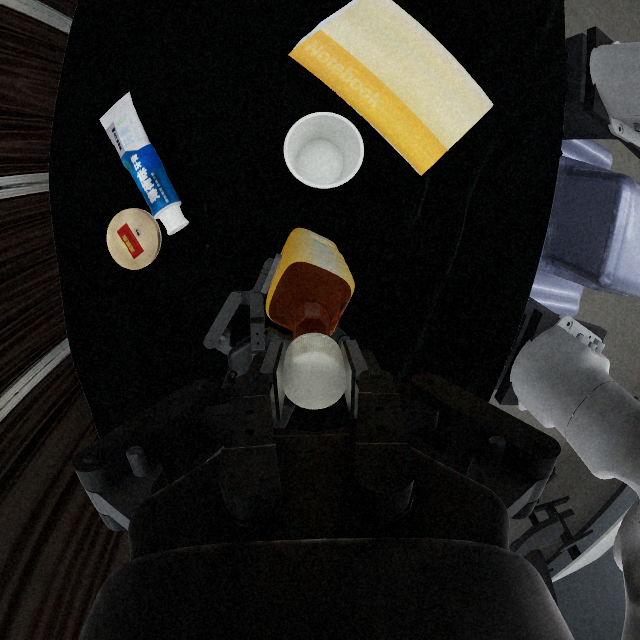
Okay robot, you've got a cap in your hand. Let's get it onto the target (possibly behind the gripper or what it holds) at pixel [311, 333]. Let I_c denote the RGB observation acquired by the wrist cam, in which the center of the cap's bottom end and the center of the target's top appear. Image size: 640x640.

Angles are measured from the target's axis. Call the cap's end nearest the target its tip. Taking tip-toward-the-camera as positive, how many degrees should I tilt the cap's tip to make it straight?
8 degrees
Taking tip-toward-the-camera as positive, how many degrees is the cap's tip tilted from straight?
-8 degrees
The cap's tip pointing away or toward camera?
away
